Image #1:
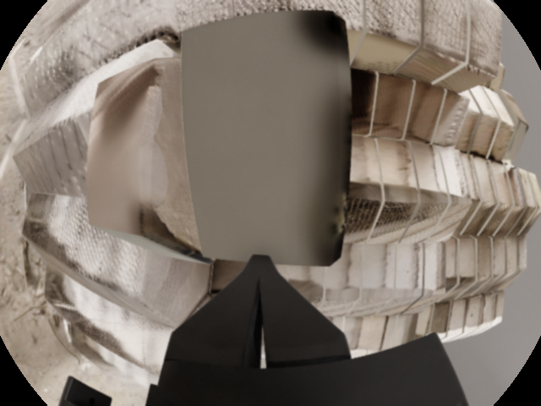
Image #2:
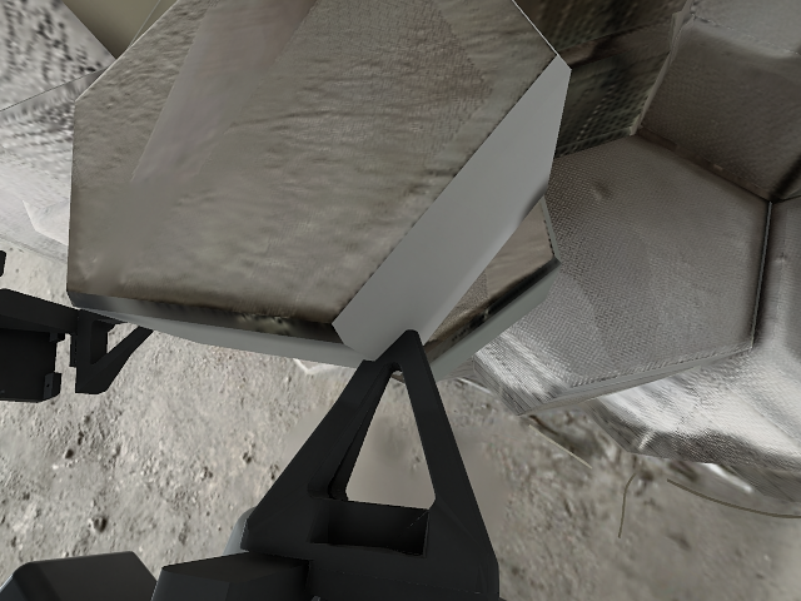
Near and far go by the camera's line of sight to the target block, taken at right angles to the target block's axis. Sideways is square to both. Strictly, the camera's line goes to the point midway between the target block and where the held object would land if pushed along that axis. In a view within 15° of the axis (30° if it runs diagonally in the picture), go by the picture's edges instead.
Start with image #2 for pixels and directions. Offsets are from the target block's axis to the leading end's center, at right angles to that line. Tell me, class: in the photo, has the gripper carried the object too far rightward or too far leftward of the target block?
It has carried it too far leftward.
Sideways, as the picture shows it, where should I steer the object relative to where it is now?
Further right
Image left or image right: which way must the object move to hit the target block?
Image right
